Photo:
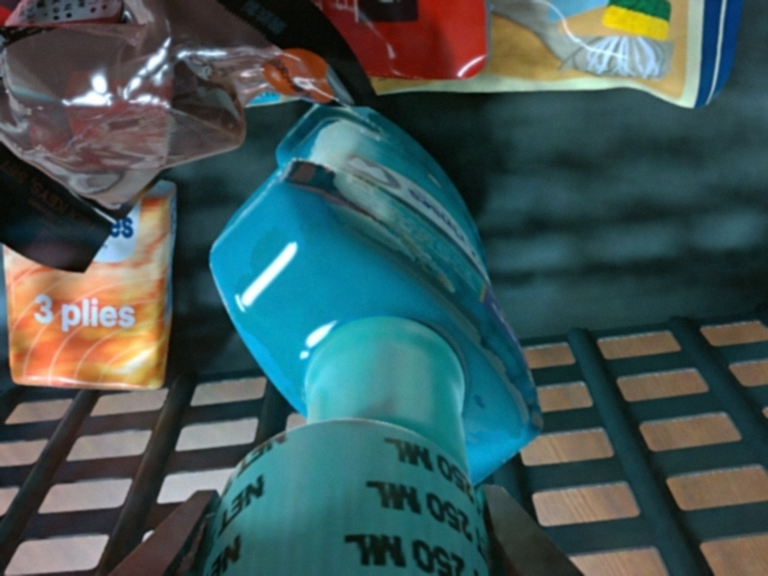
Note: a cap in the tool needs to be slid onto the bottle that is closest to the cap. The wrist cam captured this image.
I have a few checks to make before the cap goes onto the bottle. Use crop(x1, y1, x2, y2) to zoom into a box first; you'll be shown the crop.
crop(190, 186, 580, 576)
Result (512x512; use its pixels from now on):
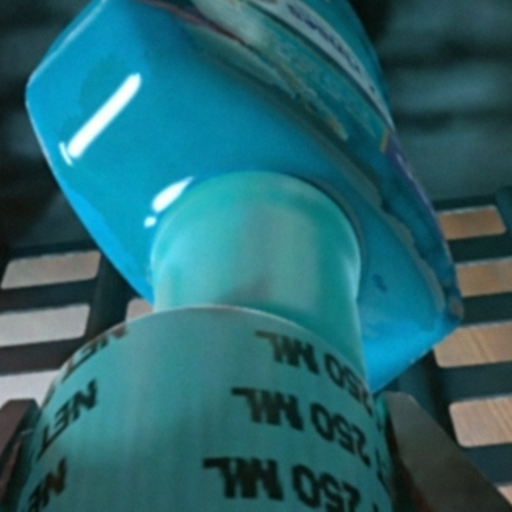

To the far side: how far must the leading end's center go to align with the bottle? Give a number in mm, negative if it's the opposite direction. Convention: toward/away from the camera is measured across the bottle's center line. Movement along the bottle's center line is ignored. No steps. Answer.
1.6

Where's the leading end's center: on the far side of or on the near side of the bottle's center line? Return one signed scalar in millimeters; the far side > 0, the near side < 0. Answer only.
-1.6

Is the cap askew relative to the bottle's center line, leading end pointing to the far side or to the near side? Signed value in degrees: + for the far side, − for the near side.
-4

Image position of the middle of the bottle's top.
[255, 410]

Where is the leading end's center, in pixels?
[209, 433]

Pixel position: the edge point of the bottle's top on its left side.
[140, 407]

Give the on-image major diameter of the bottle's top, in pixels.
229 px

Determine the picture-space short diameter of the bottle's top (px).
184 px

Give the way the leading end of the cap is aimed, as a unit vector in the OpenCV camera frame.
[-0.02, -0.45, 0.89]

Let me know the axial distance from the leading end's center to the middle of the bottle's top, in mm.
5.6 mm

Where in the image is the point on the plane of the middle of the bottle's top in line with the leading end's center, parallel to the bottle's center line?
[212, 396]

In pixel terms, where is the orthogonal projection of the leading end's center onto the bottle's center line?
[255, 447]

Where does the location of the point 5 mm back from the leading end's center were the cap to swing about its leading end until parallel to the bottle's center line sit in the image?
[207, 470]
